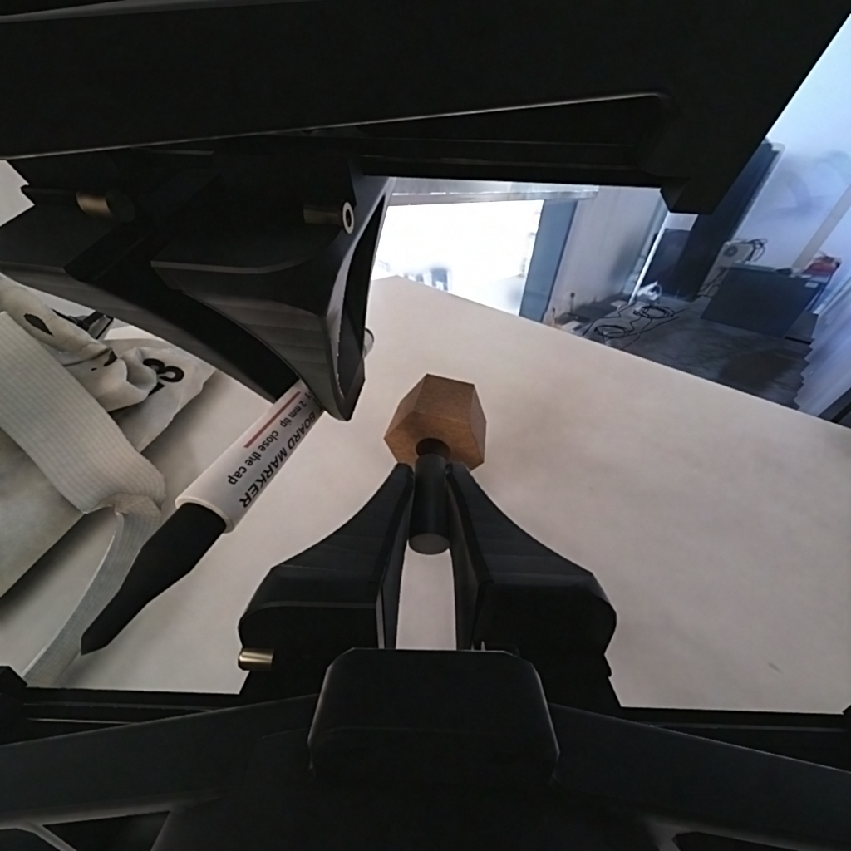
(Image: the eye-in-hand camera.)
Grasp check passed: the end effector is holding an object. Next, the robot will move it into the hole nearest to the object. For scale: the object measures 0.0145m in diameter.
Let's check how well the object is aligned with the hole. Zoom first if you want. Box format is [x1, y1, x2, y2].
[290, 360, 500, 570]
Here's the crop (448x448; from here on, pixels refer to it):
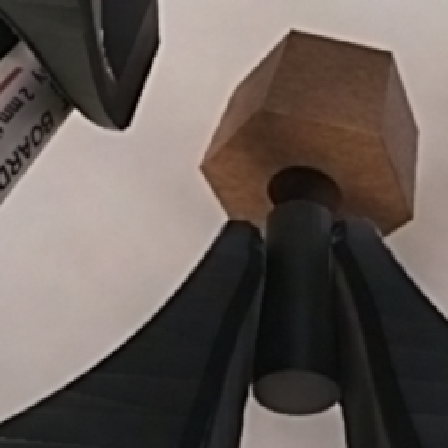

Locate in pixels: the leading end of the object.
(300, 225)

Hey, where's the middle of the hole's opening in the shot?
(304, 195)

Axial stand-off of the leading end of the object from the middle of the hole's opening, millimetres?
14 mm

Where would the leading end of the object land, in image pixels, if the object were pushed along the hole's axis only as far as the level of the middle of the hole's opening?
(312, 177)

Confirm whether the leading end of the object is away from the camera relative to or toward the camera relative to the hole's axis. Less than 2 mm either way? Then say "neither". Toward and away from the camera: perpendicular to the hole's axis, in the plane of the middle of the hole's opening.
toward

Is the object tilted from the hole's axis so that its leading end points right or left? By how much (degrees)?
left, 9.2 degrees

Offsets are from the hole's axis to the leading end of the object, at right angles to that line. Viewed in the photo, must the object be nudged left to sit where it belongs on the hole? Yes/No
Yes

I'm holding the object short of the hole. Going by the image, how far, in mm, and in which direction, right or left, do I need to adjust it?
1 mm, left
